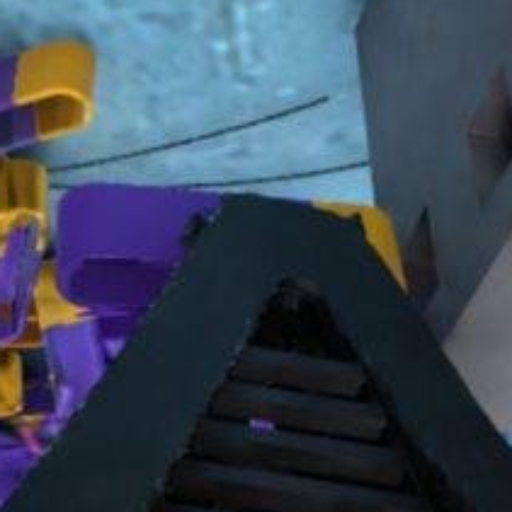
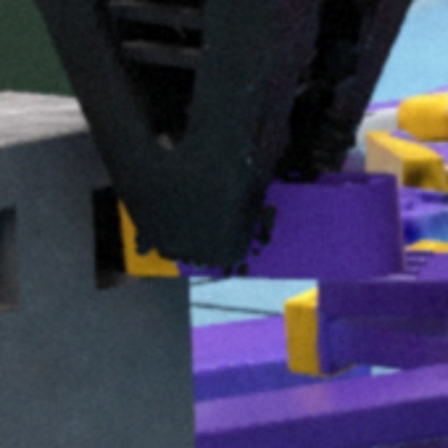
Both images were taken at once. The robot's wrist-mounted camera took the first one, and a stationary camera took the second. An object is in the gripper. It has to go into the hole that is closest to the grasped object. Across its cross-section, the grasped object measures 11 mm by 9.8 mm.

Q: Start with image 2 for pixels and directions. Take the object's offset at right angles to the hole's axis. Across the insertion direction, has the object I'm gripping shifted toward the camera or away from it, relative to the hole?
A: It has shifted toward the camera.
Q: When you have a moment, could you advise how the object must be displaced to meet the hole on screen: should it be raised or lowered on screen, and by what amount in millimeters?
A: Lowered, 1 mm
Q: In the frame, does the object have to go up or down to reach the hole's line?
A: It has to go down in the frame.
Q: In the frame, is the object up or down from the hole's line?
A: It's up from the line in the frame.
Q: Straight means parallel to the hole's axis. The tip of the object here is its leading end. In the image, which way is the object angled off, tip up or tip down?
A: Tip down
